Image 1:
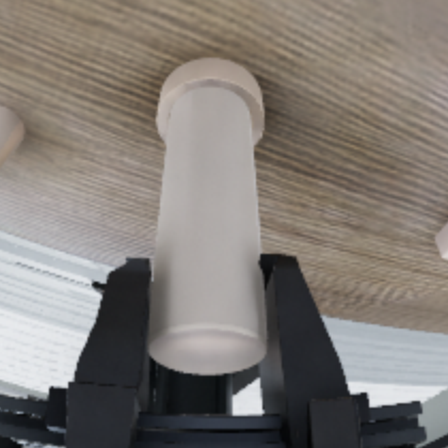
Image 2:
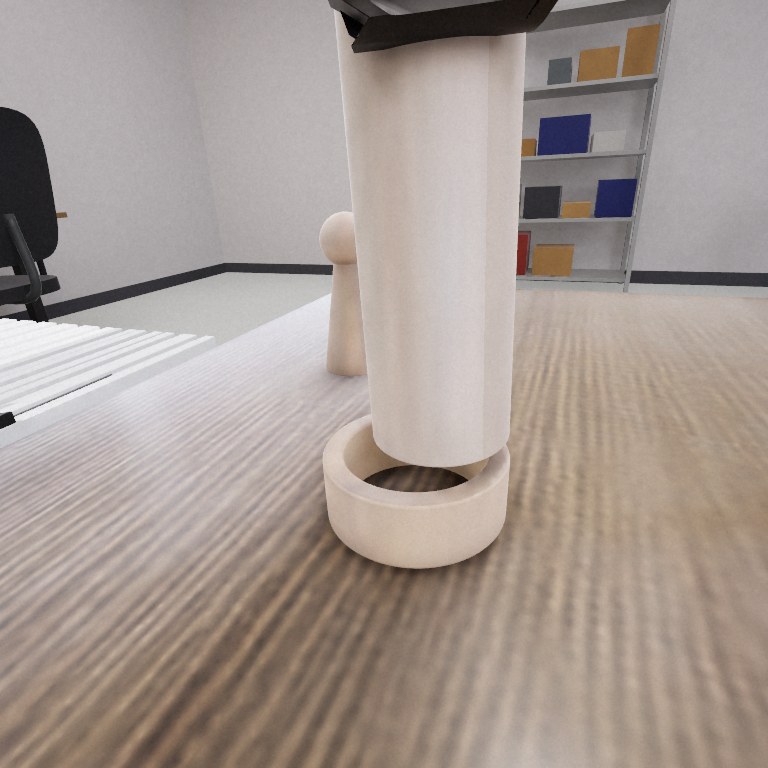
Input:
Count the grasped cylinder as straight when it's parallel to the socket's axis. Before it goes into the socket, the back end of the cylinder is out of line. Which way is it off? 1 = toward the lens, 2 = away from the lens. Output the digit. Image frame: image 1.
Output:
2

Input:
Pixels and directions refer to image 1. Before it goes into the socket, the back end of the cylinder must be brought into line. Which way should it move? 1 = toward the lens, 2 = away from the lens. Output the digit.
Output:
1

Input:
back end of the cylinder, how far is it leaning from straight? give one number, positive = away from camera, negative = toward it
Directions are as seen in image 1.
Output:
+2°

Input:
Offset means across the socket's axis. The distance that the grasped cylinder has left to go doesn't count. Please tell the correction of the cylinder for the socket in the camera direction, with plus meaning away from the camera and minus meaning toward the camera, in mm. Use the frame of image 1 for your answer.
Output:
+5.6 mm

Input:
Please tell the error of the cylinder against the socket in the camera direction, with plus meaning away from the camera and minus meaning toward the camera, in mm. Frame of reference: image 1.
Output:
-5.6 mm

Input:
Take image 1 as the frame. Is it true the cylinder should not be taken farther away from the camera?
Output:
No
